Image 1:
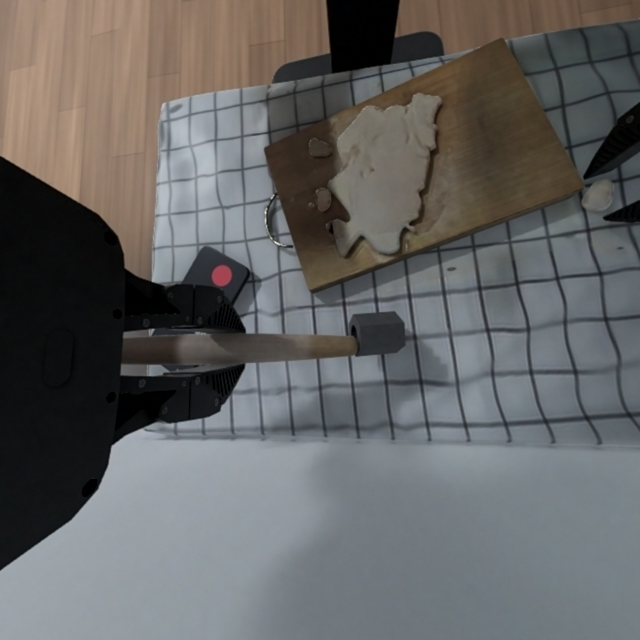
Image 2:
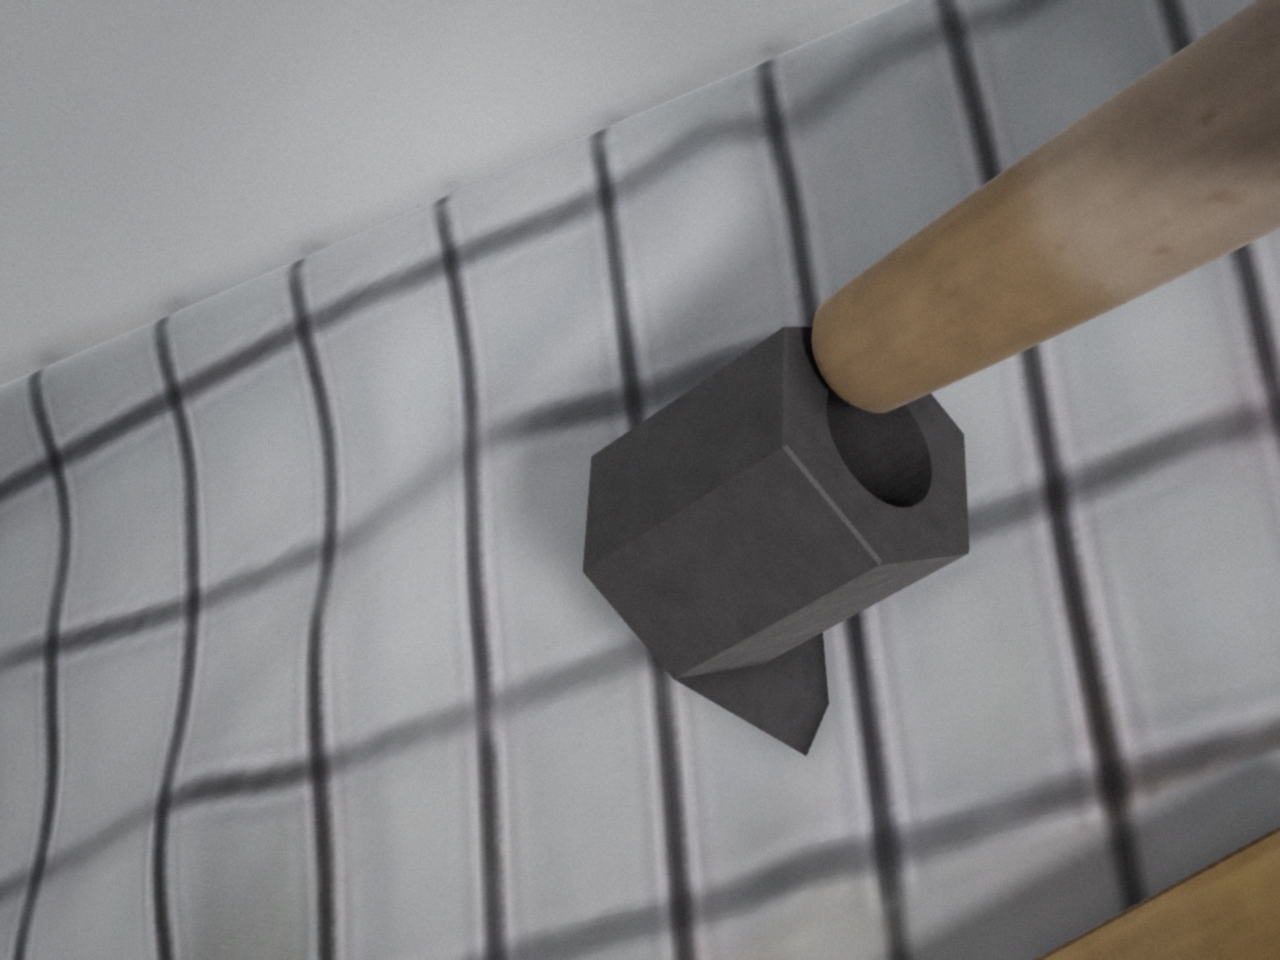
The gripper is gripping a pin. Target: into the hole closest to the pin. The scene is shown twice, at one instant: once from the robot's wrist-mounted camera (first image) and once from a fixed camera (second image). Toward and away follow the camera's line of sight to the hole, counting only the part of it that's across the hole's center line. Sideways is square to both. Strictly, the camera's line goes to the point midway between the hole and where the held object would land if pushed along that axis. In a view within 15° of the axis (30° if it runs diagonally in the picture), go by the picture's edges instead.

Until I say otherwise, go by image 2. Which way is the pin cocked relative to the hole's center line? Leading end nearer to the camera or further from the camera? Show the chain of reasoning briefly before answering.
Leading end at (845, 362)
50 mm back along its center line: (1122, 202)
If it were straight, that would be at (1124, 183)
The difference has a component of 10.6 px nearer to the camera
At about 3.49 px/mm, that's 10.6 / 3.49 = 3.0 mm
Its rear end leans asin(3.0 / 50) = 3° that way, so its leading end points further from the camera
Answer: further

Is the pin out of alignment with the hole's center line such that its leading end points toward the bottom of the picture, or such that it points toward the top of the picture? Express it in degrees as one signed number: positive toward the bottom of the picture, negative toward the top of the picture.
-2

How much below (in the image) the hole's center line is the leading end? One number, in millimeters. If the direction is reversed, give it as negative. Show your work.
Leading end at (845, 362), hole at (879, 439)
Gap along the axis ≈ 1.3 mm
Pushed straight in, it lands at (838, 366)
Its miss has a component of 83.9 px toward the top of the picture
Scale that way ≈ 7.08 px/mm
Offset = 83.9 / 7.08 = 11.9 mm
Answer: -11.9
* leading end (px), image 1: (355, 345)
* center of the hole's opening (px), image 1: (354, 335)
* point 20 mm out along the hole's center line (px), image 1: (333, 337)
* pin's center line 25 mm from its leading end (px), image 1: (329, 346)
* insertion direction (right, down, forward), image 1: [0.99, -0.07, 0.14]
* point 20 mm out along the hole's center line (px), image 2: (985, 375)
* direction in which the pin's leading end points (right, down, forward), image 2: [-0.63, 0.37, 0.68]
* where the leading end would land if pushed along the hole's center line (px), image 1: (357, 345)
